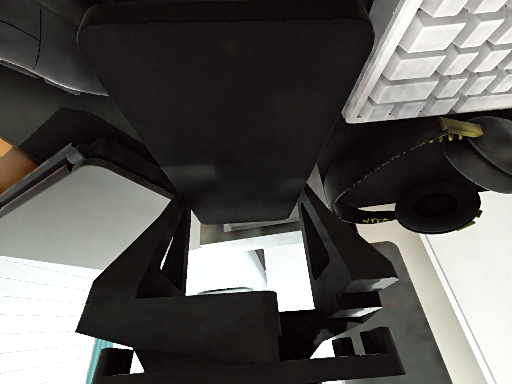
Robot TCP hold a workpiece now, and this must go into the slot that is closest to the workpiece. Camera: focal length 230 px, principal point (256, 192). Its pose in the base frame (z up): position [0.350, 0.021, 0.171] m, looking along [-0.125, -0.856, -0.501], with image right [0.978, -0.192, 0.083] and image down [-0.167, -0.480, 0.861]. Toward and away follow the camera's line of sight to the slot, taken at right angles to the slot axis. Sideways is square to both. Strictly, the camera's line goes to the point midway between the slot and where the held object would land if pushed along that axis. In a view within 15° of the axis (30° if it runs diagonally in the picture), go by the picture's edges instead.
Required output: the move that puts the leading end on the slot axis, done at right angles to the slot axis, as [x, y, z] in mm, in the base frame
[18.1, 0.0, -0.3]
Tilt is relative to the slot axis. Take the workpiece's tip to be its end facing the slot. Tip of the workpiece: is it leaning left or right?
Left.
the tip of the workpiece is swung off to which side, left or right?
left
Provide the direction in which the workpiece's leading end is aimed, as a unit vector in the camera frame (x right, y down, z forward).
[-0.02, 0.41, 0.91]
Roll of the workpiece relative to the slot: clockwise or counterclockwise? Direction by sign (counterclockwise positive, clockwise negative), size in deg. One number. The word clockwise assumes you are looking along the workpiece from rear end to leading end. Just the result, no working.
-1
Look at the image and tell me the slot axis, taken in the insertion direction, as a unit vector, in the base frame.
[0.00, -1.00, 0.00]
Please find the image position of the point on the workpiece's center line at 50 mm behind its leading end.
(243, 195)
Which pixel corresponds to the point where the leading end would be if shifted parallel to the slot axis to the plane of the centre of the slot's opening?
(247, 221)
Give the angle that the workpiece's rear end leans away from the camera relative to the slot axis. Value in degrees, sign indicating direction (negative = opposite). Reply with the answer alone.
-10
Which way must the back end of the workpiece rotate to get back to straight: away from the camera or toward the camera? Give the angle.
Away from the camera, 10°
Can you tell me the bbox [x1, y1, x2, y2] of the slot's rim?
[223, 203, 313, 232]
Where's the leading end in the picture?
(245, 218)
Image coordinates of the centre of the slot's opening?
(266, 218)
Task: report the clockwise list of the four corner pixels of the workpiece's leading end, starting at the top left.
(206, 215), (282, 210), (284, 220), (206, 225)
